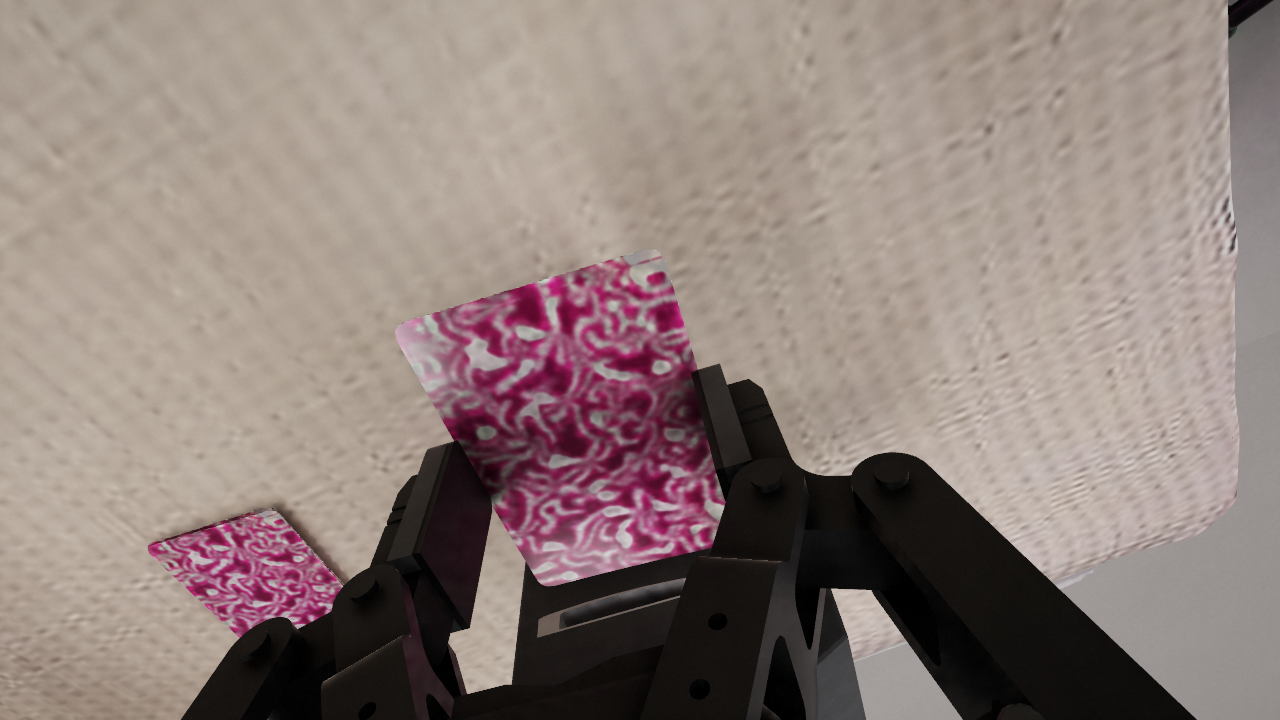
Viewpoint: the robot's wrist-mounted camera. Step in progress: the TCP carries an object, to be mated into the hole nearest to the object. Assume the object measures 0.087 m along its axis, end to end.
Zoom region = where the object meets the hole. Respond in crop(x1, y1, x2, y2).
crop(360, 150, 930, 720)
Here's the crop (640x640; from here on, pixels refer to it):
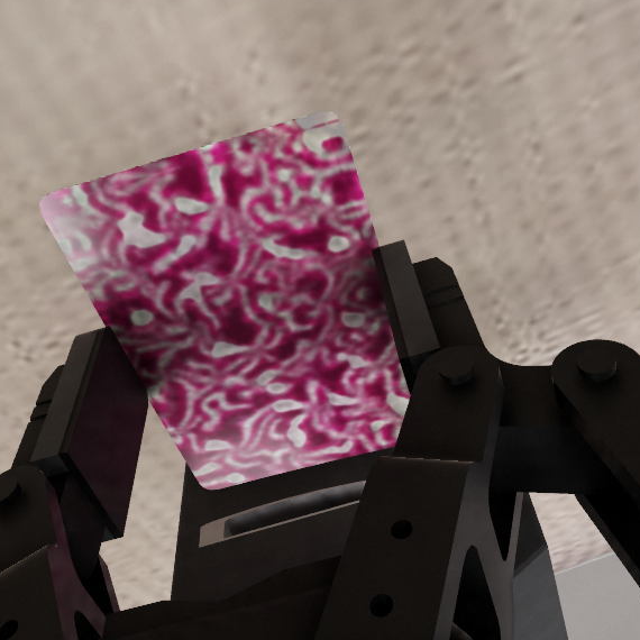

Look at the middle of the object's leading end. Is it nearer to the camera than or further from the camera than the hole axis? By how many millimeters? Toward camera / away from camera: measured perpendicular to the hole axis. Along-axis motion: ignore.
3 mm nearer

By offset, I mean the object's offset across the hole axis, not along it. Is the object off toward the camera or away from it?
toward

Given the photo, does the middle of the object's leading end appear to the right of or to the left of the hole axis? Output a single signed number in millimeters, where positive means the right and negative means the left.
-2

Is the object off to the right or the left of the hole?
It's off to the left.

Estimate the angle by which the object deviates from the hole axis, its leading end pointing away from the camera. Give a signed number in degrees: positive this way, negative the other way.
-0.3

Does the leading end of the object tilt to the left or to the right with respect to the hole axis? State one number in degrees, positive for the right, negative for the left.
-0.5
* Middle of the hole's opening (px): (341, 494)
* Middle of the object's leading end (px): (318, 464)
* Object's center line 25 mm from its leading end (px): (287, 393)
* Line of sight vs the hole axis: 39.4 degrees
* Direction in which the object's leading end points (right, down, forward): [0.29, 0.80, 0.53]
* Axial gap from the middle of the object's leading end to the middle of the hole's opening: 18 mm
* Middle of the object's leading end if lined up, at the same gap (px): (321, 451)
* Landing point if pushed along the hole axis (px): (338, 508)
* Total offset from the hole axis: 4 mm
